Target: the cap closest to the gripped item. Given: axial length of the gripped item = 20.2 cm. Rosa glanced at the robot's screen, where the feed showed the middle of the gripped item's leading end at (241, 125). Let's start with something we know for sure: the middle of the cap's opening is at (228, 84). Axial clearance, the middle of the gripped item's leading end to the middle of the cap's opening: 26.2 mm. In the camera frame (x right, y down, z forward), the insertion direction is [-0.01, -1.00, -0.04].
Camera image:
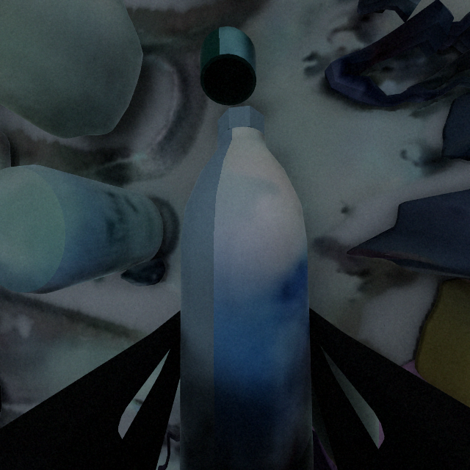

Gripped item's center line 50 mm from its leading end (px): (242, 206)
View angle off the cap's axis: 49°
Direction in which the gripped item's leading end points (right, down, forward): [-0.01, -1.00, 0.04]
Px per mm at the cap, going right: 1.6
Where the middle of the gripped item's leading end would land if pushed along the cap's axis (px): (240, 80)
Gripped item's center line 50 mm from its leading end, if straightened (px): (241, 208)

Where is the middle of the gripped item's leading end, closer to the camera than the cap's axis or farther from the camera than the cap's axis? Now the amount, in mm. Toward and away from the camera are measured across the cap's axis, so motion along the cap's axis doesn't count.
Closer, 2.4 mm

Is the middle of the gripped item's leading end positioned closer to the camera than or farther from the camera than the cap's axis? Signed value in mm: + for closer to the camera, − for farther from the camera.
2.4

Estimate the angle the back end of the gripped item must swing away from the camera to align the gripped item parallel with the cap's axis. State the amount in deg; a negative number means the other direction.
5

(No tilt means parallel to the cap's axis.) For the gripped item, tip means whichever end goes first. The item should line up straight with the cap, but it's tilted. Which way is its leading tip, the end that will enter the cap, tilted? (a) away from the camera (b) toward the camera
a
